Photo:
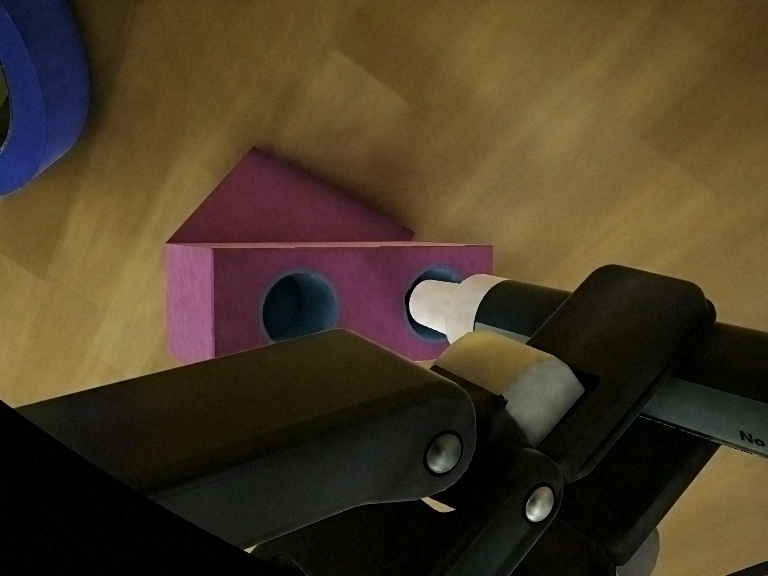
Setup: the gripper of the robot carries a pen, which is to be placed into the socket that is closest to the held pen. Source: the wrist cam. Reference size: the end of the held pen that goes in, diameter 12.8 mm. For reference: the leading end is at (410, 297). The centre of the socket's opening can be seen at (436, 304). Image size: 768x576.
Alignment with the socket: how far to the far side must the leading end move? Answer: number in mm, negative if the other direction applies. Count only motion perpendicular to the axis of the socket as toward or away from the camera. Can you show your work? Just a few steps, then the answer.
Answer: Leading end at (410, 297), socket at (436, 304)
Gap along the axis ≈ 6.5 mm
Pushed straight in, it lands at (396, 295)
Its miss has a component of 41.4 px to the near side
Scale that way ≈ 3.41 px/mm
Offset = 41.4 / 3.41 = 12.1 mm
Answer: 12.1

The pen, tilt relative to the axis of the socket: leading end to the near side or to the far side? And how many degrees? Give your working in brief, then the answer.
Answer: If it were straight, the pen would be seen about 32° from end-on
It's seen about 40° from end-on
Its rear end leans 40 - 32 = 8° to the far side, so its leading end points to the near side
Answer: 8° to the near side

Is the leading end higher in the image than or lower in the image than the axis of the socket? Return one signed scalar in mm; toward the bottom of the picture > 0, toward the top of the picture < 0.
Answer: -0.6

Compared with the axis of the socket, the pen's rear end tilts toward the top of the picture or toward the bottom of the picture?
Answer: Down
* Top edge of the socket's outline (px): (443, 269)
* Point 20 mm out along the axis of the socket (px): (484, 312)
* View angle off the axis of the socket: 34°
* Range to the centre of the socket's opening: 19.1 cm
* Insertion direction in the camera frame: [-0.49, -0.08, 0.87]
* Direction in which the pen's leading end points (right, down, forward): [-0.60, -0.16, 0.79]
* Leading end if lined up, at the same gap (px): (451, 307)
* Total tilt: 9°
